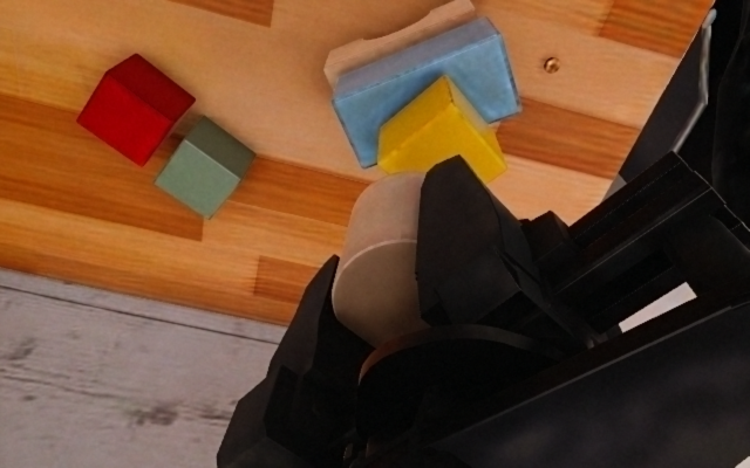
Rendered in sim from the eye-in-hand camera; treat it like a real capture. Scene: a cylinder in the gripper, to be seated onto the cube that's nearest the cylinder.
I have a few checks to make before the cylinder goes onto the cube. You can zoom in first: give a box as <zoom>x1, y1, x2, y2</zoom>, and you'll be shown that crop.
<zoom>230, 30, 570, 370</zoom>
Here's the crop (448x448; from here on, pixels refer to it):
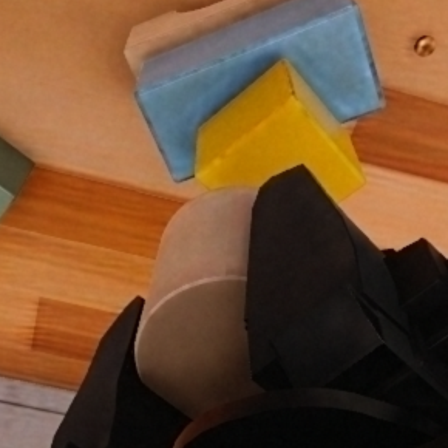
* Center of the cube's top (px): [280, 180]
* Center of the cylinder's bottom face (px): [240, 256]
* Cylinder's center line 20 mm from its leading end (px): [237, 321]
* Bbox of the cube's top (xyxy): [192, 95, 369, 255]
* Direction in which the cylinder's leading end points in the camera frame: [0.08, -0.52, 0.85]

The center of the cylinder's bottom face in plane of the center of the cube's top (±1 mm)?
No
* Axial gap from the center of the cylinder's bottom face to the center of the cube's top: 40.3 mm
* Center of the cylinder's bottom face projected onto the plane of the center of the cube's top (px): [235, 162]
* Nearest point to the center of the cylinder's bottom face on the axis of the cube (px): [296, 278]

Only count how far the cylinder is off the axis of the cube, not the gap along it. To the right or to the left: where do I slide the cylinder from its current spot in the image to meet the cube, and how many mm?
To the right, 9.8 mm

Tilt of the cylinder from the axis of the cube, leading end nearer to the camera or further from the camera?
Further

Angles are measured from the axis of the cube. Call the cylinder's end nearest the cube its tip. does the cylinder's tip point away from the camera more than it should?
yes

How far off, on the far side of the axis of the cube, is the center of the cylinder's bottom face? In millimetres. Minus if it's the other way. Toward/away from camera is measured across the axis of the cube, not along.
-5.9

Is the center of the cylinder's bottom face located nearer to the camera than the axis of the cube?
Yes
